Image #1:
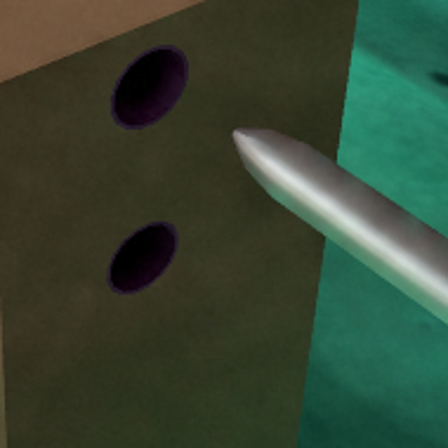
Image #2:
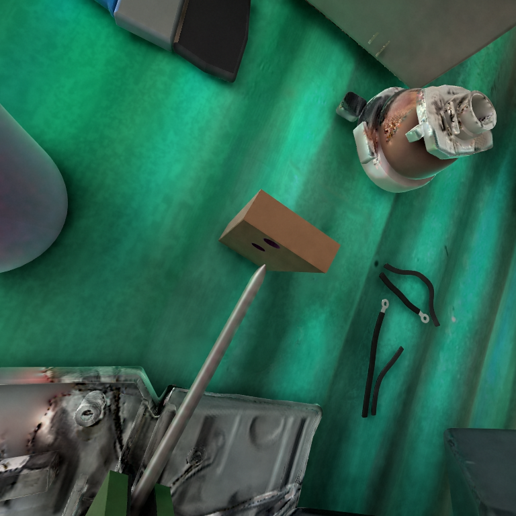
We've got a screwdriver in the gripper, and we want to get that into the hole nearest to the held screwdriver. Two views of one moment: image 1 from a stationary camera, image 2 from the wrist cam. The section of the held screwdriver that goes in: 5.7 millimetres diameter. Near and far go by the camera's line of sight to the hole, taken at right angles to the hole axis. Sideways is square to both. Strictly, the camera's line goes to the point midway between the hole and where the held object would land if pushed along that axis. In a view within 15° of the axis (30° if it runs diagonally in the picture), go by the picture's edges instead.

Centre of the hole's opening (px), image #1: [149, 88]
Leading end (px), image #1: [237, 133]
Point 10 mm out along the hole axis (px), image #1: [214, 141]
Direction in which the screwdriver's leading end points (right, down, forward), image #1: [-0.55, -0.44, 0.71]
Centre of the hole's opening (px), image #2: [271, 243]
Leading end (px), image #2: [265, 264]
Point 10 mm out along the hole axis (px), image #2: [261, 261]
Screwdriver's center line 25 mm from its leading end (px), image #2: [238, 313]
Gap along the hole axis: 10.4 mm
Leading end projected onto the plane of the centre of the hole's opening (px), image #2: [275, 246]
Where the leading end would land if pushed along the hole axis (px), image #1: [169, 78]
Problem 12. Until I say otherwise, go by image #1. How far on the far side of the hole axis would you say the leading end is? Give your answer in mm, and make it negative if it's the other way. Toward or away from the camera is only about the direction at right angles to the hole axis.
+1.4
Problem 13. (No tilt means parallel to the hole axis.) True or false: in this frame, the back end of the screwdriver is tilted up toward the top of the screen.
True
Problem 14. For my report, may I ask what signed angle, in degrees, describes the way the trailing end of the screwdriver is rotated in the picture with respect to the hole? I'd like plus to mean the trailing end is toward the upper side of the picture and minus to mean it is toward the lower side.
+3.0°
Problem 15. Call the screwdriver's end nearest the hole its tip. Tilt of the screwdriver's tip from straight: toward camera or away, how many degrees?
Away, 4.6°
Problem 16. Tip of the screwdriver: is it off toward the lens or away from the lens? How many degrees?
Away from the lens, 4.6°
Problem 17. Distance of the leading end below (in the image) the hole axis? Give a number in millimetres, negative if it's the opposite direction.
-1.9
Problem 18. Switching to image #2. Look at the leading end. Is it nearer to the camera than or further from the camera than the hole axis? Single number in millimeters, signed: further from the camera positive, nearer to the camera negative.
+0.5
